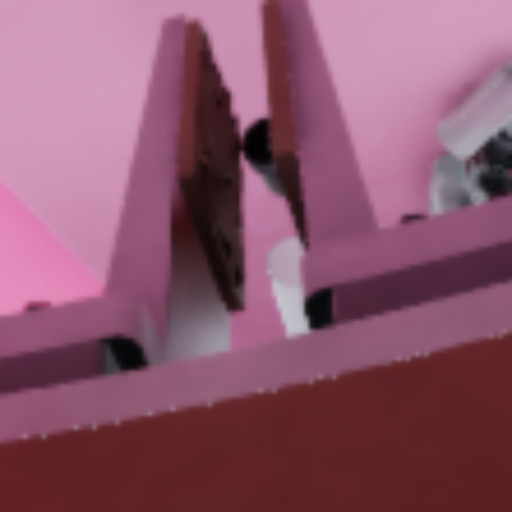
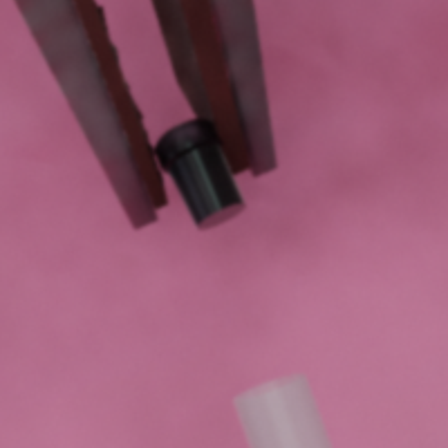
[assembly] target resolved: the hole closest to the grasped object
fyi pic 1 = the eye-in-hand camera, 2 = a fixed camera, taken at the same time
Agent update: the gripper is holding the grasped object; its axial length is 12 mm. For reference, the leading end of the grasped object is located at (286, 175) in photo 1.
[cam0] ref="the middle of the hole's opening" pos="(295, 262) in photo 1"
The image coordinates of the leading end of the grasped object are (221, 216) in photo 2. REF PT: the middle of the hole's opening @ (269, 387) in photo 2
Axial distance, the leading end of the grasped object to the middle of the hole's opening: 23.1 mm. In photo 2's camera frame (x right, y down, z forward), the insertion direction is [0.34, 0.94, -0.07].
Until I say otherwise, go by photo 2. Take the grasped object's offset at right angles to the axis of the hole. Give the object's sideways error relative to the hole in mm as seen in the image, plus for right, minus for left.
+1.8 mm
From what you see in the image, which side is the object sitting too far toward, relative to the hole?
The right
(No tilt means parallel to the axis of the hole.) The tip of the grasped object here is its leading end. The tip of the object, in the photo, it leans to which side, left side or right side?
right
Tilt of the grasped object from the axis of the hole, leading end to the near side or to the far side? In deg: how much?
Far side, 3.3°
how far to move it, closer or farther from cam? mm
closer, 3.0 mm
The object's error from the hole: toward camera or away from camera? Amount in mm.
Away from camera, 3.0 mm.
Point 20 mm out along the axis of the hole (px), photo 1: (279, 204)
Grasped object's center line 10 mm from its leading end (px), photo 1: (271, 145)
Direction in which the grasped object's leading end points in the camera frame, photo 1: [0.26, 0.56, 0.79]
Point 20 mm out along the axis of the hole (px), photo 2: (214, 237)
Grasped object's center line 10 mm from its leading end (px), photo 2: (188, 146)
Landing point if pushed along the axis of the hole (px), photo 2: (283, 384)
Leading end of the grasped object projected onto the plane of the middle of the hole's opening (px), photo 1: (304, 245)
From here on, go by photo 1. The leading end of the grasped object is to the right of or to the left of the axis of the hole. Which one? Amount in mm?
Right, 2.2 mm
